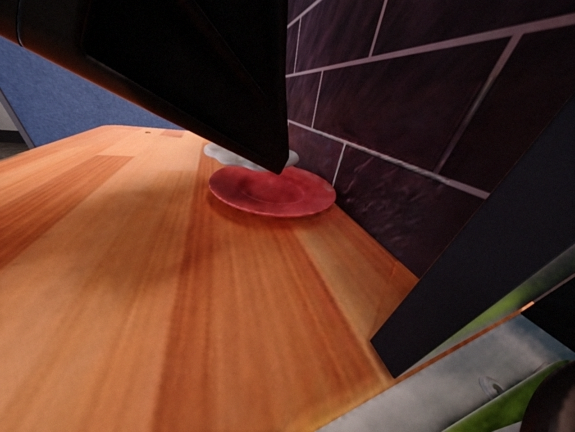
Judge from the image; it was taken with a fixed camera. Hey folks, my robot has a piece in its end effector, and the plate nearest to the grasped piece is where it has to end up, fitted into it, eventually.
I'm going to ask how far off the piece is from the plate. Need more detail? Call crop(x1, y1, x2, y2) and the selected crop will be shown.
crop(50, 60, 390, 400)
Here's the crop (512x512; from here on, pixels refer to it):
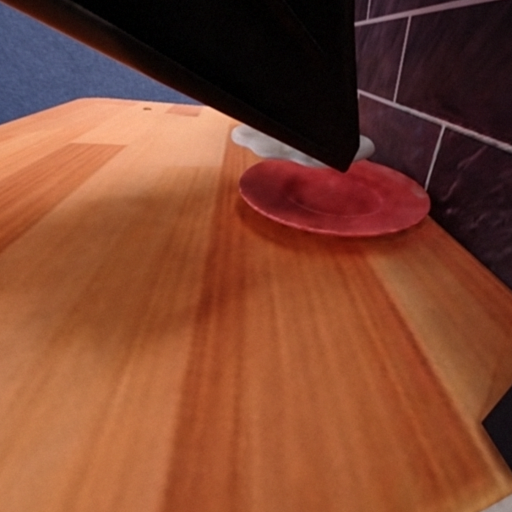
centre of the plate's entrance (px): (338, 184)
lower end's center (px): (306, 147)
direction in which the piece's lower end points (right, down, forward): [-0.12, 0.83, 0.54]
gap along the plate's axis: 19.4 mm
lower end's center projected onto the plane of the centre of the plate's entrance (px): (305, 187)

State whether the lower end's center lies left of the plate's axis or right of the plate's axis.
left

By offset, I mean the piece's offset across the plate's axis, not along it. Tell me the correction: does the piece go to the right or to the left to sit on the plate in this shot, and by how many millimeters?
To the right, 16.5 millimeters

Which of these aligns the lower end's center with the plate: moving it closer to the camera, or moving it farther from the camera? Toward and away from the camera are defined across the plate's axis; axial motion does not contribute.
farther

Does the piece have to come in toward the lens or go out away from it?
out
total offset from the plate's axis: 18.3 mm
